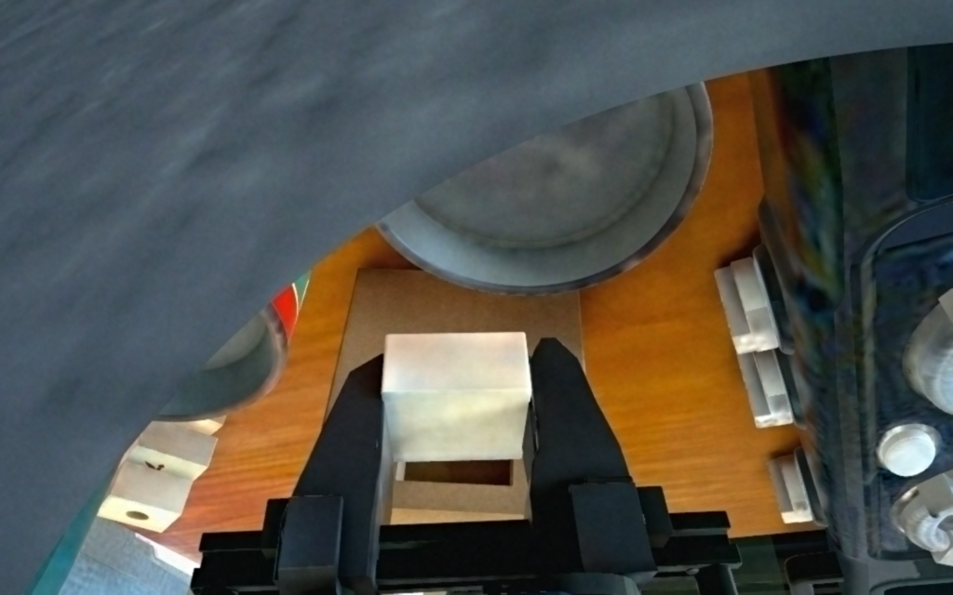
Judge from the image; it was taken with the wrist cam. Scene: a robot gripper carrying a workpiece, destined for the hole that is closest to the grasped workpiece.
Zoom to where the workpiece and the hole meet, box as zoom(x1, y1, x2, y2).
zoom(350, 320, 590, 560)
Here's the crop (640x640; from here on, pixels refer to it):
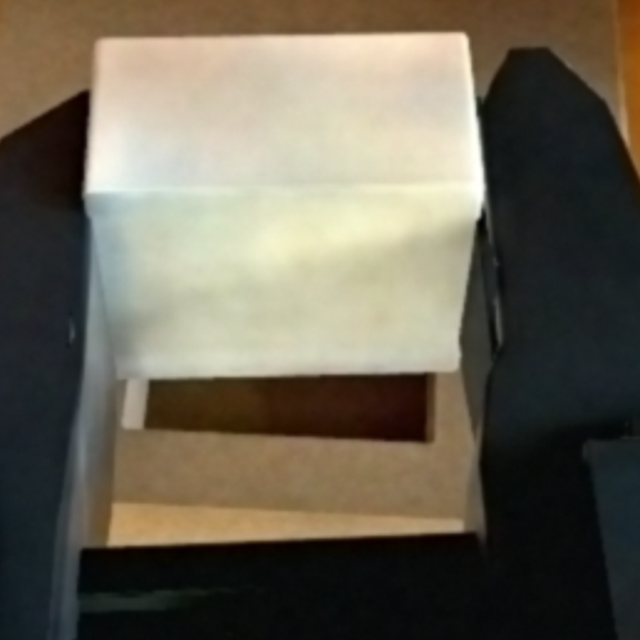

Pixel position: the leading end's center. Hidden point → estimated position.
(285, 300)

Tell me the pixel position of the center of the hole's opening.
(283, 361)

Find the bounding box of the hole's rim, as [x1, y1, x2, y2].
[121, 284, 436, 443]

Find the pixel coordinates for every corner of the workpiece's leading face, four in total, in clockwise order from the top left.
(121, 232), (445, 225), (458, 373), (112, 381)

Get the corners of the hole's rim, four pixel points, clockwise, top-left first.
(140, 284), (436, 298), (435, 443), (121, 428)

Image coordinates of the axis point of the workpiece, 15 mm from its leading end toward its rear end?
(284, 209)

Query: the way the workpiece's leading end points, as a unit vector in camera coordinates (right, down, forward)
[-0.02, 0.67, 0.74]

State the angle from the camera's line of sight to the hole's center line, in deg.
27

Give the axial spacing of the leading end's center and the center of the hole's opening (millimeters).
22.5

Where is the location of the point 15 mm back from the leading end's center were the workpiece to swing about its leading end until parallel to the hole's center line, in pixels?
(284, 212)

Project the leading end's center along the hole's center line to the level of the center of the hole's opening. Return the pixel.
(286, 411)

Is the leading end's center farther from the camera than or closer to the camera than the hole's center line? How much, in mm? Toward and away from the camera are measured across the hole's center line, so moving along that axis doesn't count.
5.6 mm closer

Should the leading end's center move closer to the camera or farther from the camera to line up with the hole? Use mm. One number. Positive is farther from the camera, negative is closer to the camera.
+5.6

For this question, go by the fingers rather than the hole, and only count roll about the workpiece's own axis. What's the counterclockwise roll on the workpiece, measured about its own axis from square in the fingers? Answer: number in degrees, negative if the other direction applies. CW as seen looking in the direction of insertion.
-1

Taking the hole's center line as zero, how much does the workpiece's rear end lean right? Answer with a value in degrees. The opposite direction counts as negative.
0

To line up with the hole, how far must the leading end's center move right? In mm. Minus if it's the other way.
-0.2

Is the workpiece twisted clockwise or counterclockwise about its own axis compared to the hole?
Counterclockwise

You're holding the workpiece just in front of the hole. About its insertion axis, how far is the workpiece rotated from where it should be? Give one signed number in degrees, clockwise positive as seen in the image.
-5°

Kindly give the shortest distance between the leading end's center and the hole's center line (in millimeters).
5.6
